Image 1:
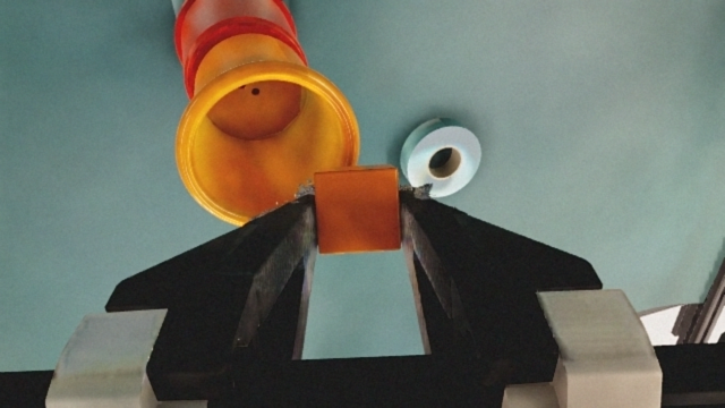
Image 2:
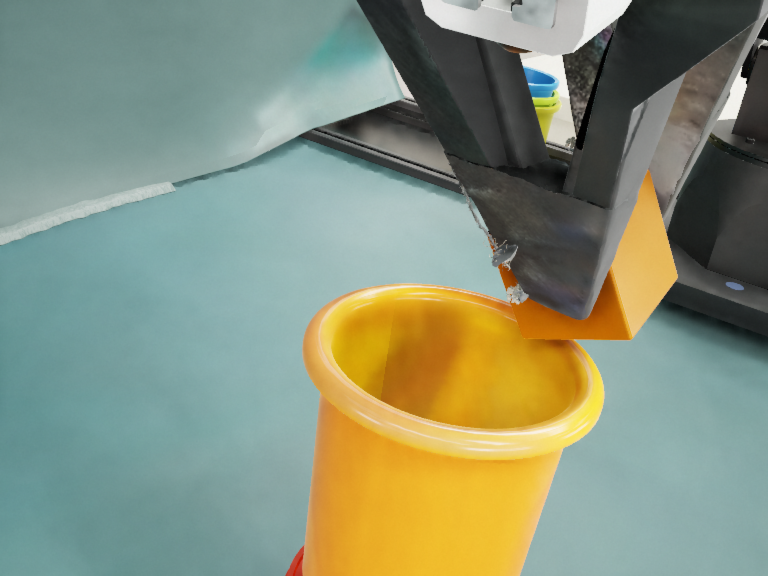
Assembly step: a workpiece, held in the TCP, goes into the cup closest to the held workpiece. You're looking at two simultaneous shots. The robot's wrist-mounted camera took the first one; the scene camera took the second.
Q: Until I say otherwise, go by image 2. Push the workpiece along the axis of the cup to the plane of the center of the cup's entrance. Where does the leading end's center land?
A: [590, 342]

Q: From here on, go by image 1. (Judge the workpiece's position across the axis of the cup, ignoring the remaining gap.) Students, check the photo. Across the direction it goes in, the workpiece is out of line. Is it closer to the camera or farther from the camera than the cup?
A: Farther

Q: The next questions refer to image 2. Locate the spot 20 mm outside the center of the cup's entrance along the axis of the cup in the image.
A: [474, 257]

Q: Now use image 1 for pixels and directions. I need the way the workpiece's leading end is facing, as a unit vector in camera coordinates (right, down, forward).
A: [-0.01, -0.12, 0.99]

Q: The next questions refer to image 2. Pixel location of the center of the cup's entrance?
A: [454, 348]

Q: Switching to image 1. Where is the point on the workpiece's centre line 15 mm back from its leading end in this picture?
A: [357, 207]

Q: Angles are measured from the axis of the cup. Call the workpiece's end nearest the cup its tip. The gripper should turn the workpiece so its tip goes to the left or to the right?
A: So the tip goes to the left.

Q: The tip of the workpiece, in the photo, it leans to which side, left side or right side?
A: right

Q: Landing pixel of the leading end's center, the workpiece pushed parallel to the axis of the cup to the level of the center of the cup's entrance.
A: [351, 189]

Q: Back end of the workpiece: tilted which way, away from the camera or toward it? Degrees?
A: Toward the camera, 29°

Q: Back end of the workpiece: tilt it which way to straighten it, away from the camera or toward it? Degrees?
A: Away from the camera, 29°

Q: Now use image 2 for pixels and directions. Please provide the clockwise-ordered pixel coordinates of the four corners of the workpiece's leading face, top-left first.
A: [573, 282], [679, 278], [632, 342], [521, 340]

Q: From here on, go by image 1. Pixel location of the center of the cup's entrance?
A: [273, 155]

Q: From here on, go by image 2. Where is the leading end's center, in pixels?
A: [600, 309]

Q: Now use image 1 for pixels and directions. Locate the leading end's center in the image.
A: [357, 201]

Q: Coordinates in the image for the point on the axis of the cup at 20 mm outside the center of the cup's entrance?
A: [282, 185]

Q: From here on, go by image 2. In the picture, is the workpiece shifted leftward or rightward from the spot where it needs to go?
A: It's shifted rightward.

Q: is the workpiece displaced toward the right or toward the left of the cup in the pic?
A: toward the right

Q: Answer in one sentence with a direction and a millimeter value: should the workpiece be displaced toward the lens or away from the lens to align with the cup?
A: It should be displaced 17.6 mm toward the lens.
